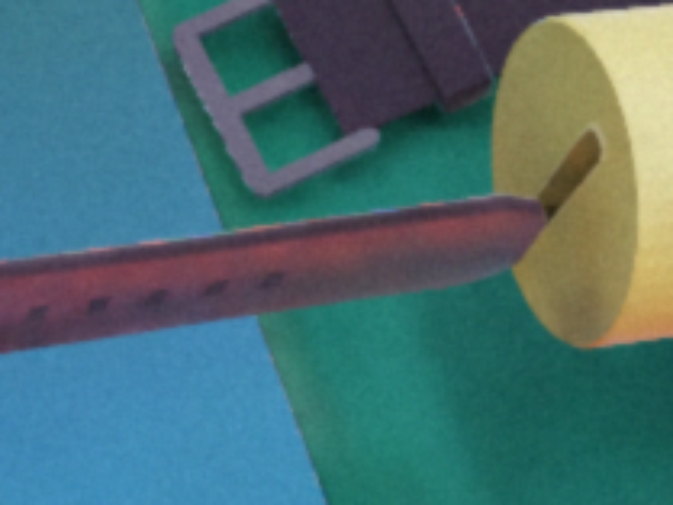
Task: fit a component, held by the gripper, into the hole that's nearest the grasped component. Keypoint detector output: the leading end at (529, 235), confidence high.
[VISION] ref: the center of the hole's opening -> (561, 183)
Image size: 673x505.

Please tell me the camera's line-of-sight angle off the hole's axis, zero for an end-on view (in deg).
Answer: 64°
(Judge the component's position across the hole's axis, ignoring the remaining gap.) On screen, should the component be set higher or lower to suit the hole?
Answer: higher
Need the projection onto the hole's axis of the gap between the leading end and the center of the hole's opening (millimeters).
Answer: 5.6 mm
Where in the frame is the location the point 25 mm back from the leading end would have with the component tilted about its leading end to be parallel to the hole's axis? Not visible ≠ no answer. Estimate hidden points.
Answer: (316, 261)
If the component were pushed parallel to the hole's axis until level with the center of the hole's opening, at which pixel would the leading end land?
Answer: (576, 229)
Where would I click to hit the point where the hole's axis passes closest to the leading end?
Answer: (515, 188)
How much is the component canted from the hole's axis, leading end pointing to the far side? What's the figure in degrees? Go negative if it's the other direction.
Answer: -1
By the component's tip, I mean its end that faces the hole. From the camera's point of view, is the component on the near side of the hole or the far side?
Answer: The near side.
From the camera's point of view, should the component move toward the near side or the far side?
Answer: Toward the far side.
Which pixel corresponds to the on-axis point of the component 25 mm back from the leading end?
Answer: (314, 256)
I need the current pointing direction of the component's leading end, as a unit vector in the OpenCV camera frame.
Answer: [0.93, -0.09, 0.37]
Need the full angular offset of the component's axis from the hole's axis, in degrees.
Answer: 2°
